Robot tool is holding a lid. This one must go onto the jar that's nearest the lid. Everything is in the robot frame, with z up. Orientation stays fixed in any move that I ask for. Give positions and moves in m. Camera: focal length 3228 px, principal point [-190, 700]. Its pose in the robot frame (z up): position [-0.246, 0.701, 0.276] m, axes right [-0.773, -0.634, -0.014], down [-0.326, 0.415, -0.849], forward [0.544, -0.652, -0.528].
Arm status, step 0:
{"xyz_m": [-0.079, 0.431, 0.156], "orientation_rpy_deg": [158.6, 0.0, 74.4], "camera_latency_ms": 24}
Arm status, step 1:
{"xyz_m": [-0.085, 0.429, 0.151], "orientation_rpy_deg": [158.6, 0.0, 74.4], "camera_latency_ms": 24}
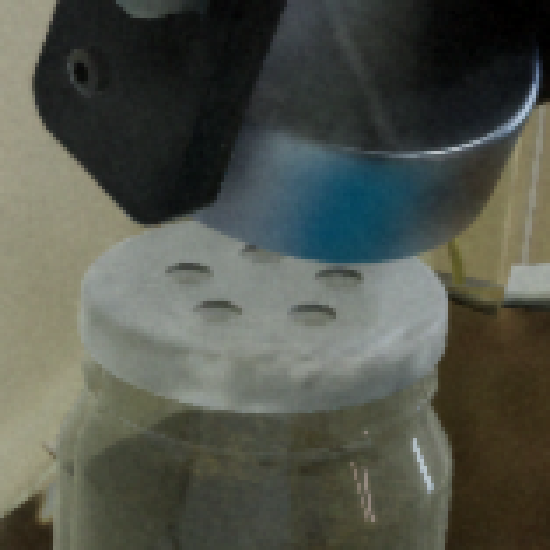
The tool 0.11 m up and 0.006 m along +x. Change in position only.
[0.006, 0.000, 0.110]
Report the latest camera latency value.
24 ms
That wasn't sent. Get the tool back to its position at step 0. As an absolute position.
[-0.079, 0.431, 0.156]
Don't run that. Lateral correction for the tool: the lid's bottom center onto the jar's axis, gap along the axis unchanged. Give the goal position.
[-0.085, 0.431, 0.151]
